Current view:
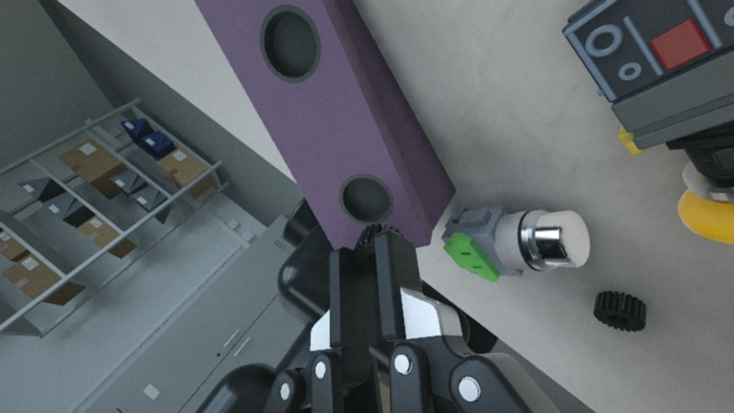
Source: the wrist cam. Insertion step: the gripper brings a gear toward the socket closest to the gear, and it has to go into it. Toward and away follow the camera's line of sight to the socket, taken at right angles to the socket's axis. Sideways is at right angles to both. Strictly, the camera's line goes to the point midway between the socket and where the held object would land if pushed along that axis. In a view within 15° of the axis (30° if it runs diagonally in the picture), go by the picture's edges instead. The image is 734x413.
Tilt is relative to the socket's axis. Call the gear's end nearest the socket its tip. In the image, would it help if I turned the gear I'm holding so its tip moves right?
Yes
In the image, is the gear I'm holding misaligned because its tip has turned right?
No
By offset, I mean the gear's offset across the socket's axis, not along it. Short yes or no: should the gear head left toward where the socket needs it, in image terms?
Yes
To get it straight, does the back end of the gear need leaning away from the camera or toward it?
Toward the camera
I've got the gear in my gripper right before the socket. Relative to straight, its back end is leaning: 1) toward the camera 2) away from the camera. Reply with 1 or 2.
2
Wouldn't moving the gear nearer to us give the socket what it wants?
Yes
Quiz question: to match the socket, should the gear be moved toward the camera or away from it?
Toward it
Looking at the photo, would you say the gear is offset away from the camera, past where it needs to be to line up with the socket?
Yes
